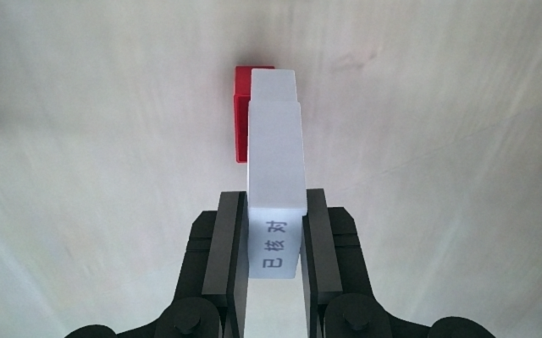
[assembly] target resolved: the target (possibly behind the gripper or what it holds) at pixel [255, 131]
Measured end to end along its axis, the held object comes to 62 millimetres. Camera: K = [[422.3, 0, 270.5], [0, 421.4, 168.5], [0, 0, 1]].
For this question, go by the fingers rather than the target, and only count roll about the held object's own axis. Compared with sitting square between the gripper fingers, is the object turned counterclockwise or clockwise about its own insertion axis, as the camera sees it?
Clockwise

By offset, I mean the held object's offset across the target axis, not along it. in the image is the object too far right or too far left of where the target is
too far right

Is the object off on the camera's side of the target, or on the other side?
the camera's side

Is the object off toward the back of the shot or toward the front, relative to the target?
Toward the front

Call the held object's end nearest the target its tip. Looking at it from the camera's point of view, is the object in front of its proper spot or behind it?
front

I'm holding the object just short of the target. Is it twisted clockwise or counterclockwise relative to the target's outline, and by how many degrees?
Clockwise, 1.6 degrees.

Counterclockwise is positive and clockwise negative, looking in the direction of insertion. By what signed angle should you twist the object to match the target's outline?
+1.6°
